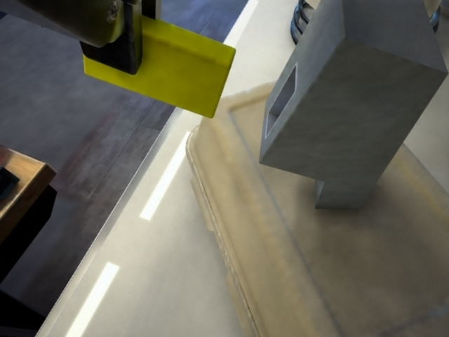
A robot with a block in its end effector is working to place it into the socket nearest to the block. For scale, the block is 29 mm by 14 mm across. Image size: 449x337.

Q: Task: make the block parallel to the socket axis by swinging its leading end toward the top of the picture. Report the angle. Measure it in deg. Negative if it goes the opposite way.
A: 2.8
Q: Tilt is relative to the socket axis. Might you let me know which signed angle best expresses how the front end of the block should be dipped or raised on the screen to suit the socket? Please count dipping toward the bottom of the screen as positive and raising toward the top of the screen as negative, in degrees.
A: -2.8°
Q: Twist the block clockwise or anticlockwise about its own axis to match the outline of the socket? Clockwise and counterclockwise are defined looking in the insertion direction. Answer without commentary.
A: Clockwise
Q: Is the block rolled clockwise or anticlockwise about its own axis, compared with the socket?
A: Anticlockwise
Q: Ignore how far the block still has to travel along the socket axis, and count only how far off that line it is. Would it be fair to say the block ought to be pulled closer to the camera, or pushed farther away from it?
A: pushed
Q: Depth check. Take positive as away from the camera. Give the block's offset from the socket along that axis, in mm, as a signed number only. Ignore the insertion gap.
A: -4
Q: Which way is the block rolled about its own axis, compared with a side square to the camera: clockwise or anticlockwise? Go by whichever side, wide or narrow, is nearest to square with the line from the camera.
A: Clockwise
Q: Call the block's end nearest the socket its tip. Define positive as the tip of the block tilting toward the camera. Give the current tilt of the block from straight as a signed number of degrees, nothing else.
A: 3.0
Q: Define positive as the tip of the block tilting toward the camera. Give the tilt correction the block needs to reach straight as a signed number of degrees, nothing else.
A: -3.0
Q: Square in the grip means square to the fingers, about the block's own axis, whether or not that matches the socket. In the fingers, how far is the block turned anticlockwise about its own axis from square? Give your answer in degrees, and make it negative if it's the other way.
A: 17.4
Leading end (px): (224, 85)
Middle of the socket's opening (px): (280, 103)
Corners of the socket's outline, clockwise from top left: (296, 64), (294, 91), (266, 137), (268, 112)
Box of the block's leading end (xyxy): [212, 47, 237, 120]
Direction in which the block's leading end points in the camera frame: [0.94, 0.32, 0.10]
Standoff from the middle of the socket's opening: 26 mm
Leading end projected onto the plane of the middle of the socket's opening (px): (282, 103)
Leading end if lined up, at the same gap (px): (223, 85)
